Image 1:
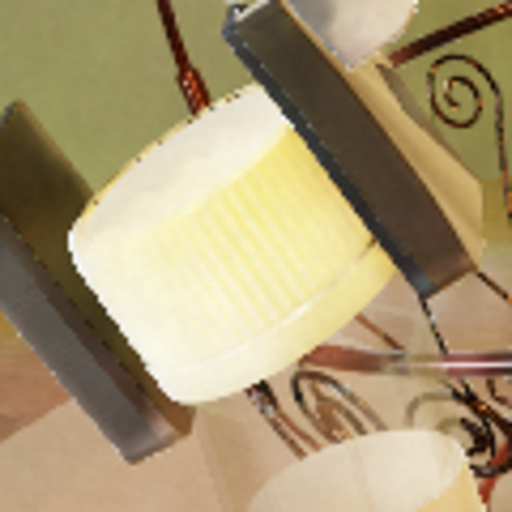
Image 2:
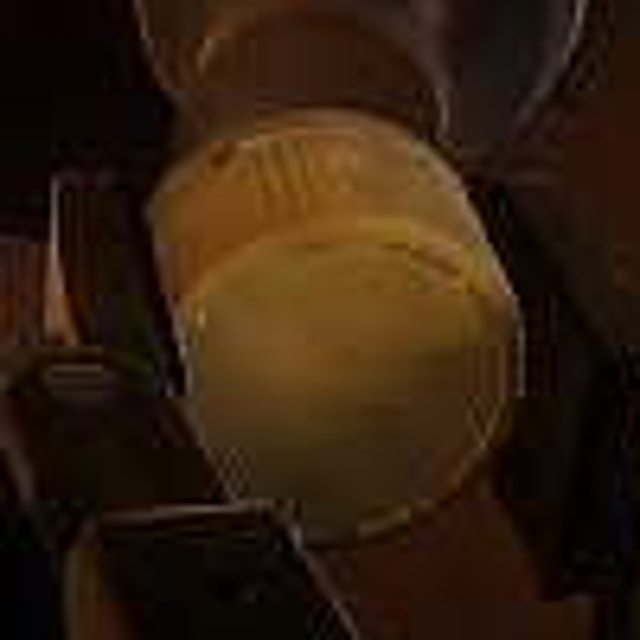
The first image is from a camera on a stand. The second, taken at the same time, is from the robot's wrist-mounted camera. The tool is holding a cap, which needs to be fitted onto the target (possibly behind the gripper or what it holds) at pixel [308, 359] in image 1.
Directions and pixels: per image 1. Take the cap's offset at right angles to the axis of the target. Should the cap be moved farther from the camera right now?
No
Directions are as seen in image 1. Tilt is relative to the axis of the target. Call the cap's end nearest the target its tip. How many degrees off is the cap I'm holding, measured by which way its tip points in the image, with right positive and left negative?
16°
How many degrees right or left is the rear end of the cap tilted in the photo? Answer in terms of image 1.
16° left.
